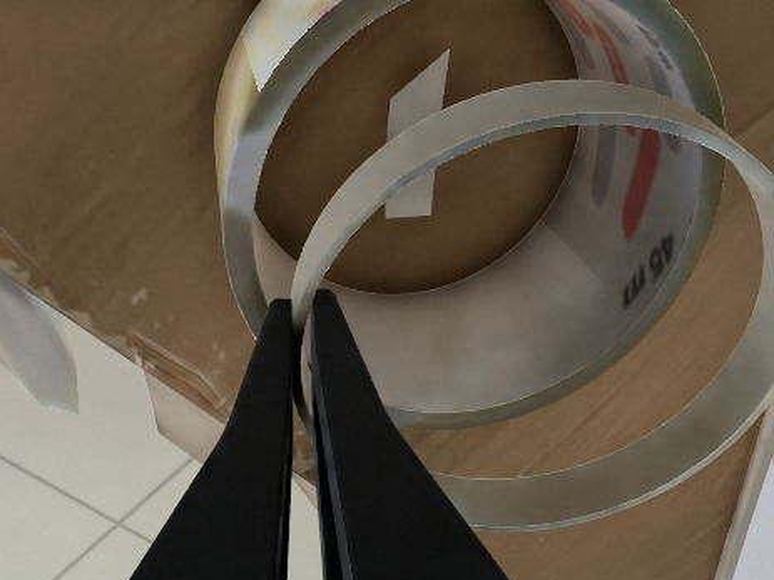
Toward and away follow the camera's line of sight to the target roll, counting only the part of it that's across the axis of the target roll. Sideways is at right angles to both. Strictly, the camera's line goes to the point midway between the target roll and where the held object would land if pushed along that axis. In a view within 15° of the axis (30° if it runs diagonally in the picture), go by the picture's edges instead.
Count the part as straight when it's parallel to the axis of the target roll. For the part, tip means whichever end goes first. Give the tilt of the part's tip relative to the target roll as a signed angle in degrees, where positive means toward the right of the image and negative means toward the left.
+8°
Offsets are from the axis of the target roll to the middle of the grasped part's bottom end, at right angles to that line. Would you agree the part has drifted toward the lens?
No
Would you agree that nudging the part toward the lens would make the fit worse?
No
